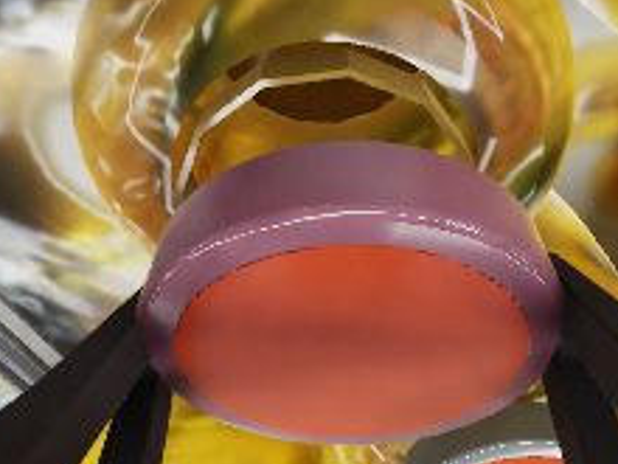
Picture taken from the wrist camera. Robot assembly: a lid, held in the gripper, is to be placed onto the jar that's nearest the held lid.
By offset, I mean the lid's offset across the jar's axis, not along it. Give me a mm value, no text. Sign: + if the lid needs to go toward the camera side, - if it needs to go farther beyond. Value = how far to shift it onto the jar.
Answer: 7.5

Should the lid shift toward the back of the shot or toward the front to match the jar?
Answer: Toward the front

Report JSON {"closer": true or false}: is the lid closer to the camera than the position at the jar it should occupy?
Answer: {"closer": false}

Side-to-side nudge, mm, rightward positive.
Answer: -3.4 mm

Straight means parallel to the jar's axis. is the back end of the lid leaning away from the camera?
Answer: yes
